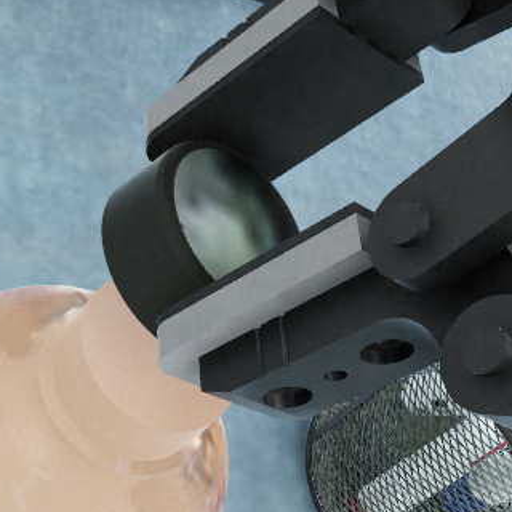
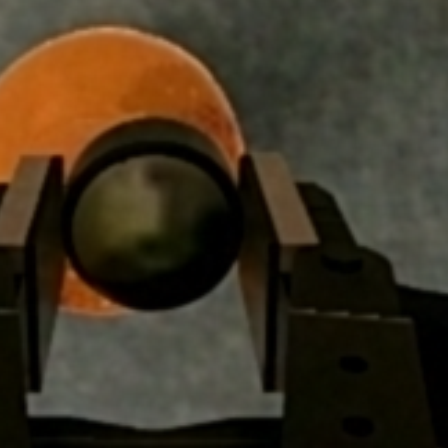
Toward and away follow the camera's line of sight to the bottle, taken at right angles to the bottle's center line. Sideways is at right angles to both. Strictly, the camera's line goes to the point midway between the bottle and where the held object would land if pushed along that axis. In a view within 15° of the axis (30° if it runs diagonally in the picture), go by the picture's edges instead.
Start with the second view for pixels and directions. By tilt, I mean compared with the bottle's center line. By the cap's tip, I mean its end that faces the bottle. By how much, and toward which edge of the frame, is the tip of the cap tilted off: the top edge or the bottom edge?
16° toward the top edge
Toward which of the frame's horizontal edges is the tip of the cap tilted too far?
Toward the top edge
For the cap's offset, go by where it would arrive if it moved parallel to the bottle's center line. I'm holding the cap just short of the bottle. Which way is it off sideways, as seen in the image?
Right.
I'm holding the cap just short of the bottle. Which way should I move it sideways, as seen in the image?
Left.
